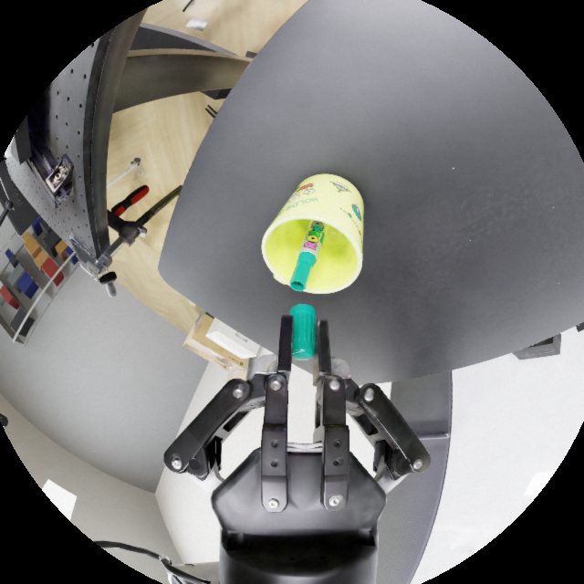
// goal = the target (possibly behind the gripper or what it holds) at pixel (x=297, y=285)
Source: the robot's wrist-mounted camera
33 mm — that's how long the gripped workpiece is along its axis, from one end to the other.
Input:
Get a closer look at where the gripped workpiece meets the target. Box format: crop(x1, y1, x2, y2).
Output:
crop(240, 250, 370, 380)
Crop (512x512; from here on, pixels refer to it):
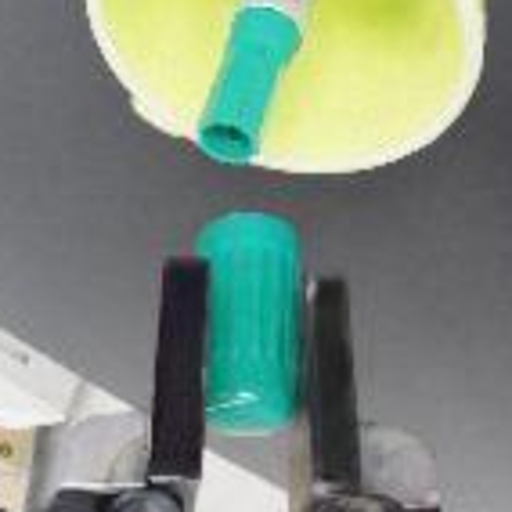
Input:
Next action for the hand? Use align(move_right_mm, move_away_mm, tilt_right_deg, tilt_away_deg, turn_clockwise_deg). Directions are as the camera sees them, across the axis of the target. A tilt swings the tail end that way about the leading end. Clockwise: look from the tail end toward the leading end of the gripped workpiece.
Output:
align(-9.2, 4.4, -13, 3, 0)
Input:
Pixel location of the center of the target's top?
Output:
x=227, y=141
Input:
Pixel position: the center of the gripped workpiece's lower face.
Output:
x=247, y=242
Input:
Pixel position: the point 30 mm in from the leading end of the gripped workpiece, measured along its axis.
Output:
x=244, y=406
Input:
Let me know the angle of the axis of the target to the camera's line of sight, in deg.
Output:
51 degrees
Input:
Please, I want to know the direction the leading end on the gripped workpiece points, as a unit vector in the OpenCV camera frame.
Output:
[0.04, -0.77, 0.63]
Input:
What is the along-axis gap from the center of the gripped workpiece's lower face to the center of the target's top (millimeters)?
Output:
23.1 mm
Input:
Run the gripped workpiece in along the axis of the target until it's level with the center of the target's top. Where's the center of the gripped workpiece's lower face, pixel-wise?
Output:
x=278, y=142
